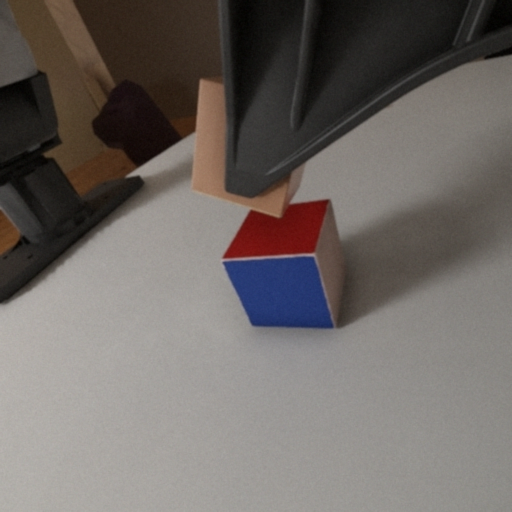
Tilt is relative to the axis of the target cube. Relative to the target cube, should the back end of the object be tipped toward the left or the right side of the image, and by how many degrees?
Toward the left side, 28 degrees
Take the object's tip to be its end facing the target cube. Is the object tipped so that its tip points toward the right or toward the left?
Its tip points toward the left.
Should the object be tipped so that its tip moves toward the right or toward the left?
Its tip should move toward the right.
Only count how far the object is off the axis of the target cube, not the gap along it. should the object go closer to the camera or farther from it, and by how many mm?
closer to the camera, 16.1 mm
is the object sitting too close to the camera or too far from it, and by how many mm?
too far from the camera, 16.1 mm
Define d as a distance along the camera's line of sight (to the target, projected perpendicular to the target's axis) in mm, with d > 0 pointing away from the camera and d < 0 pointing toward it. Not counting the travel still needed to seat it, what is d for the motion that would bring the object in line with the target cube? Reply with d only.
-16.1
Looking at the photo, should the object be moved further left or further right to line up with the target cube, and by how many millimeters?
Further right, 5.9 mm
